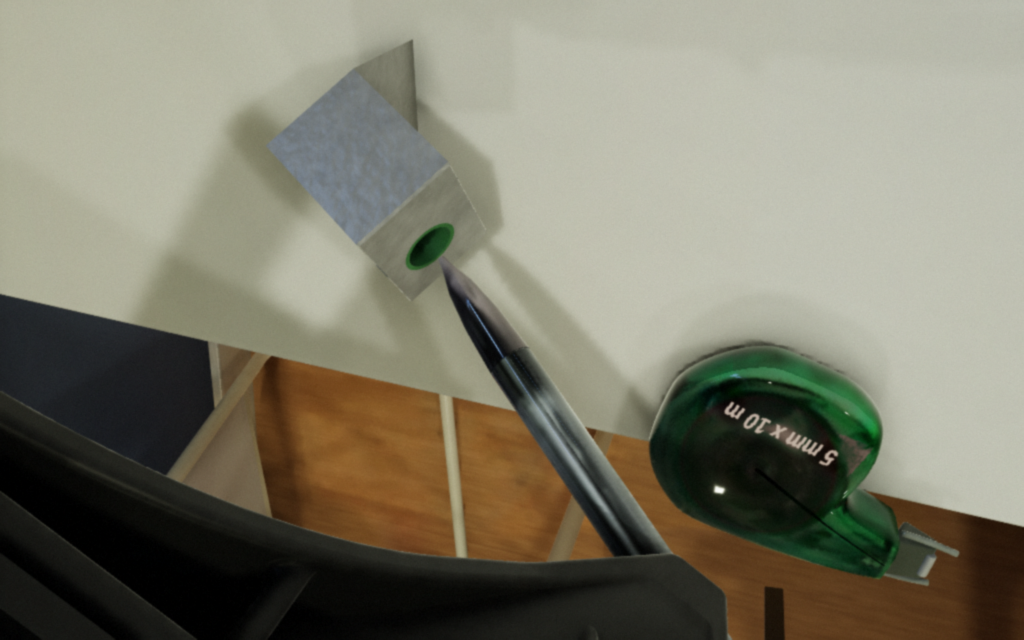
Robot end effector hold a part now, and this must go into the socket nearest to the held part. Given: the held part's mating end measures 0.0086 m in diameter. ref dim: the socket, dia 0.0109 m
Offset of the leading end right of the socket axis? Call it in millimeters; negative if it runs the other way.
0.0

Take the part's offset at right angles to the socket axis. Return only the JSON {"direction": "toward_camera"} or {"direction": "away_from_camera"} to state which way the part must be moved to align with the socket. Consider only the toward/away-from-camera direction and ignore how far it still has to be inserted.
{"direction": "away_from_camera"}

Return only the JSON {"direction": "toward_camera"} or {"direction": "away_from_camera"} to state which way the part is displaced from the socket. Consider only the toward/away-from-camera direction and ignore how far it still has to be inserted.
{"direction": "toward_camera"}

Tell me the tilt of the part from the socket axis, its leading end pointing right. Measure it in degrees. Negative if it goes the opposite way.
8
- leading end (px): (441, 258)
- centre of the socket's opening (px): (430, 246)
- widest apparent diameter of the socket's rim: 52 px
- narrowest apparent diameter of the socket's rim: 24 px
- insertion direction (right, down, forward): [-0.65, -0.68, 0.34]

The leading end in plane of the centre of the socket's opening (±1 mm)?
no
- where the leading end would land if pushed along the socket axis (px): (424, 240)
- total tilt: 8°
